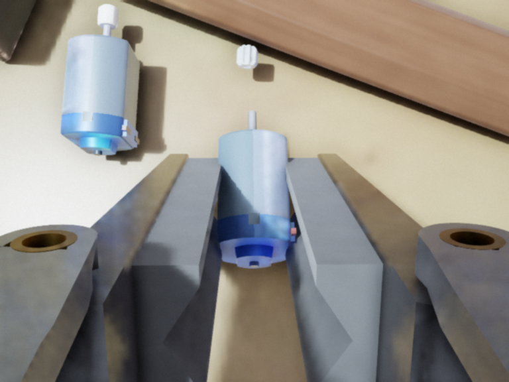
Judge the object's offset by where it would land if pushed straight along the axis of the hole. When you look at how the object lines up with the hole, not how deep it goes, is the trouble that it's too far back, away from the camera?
No
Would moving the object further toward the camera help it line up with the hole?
No
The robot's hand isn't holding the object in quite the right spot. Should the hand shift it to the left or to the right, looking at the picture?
It should shift it to the left.
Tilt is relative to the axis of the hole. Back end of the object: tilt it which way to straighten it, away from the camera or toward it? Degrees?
Away from the camera, 15°
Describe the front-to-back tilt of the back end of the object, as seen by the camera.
Leaning toward the camera
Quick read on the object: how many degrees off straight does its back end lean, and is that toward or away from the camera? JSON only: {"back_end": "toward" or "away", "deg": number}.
{"back_end": "toward", "deg": 15}
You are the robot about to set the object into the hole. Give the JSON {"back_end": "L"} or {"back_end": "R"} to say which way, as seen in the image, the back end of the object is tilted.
{"back_end": "R"}
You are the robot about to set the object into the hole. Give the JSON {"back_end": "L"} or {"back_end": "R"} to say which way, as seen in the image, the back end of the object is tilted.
{"back_end": "R"}
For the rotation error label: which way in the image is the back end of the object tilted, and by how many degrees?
Right, 3°
